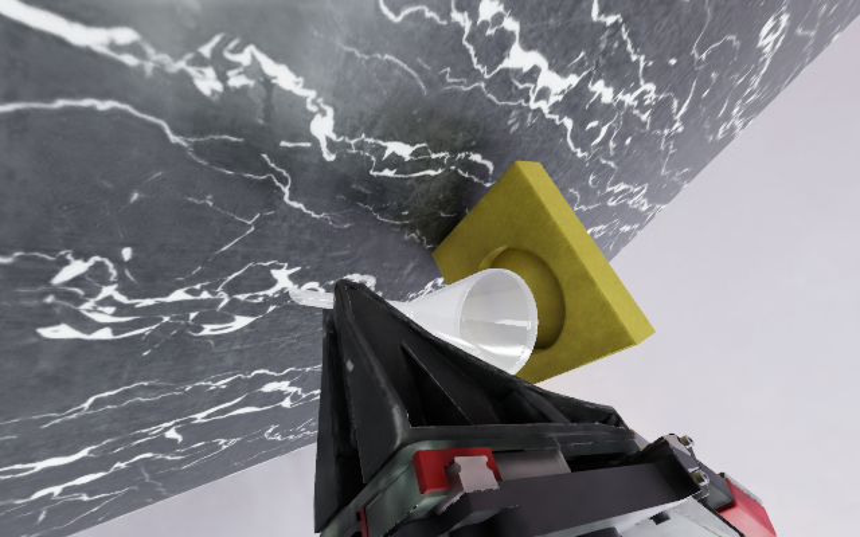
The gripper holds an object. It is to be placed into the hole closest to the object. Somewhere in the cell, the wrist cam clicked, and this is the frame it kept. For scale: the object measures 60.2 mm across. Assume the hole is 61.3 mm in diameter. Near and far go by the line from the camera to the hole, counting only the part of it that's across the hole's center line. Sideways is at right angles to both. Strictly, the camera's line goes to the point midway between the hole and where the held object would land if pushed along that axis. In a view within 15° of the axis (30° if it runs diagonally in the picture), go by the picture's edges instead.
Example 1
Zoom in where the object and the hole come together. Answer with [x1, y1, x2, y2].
[180, 97, 620, 537]
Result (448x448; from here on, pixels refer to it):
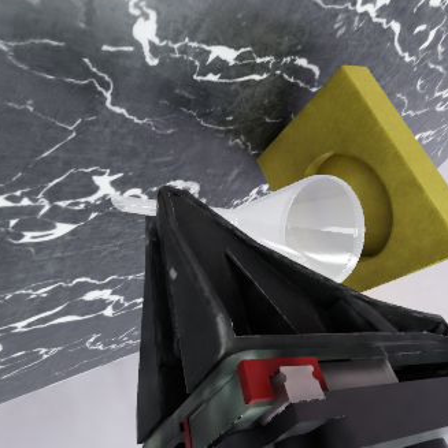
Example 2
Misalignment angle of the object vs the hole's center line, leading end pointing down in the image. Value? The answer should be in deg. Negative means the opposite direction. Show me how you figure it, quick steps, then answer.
Leading end at [319, 230]
50 mm back along its center line: [241, 219]
If it were straight, that would be at [246, 256]
The difference has a component of 36.7 px up in the image
At about 2.21 px/mm, that's 36.7 / 2.21 = 16.6 mm
Its rear end leans asin(16.6 / 50) = 19° that way, so its leading end points down in the image
Answer: 19
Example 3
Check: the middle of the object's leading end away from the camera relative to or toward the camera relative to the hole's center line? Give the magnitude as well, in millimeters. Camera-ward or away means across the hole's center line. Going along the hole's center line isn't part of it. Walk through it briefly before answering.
Leading end at [319, 230], hole at [340, 207]
Gap along the axis ≈ 11.4 mm
Pushed straight in, it lands at [332, 225]
Its miss has a component of 13.4 px away from the camera
Scale that way ≈ 1.39 px/mm
Offset = 13.4 / 1.39 = 9.6 mm
Answer: away, 9.6 mm
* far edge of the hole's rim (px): [303, 221]
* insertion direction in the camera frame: [0.77, -0.14, 0.62]
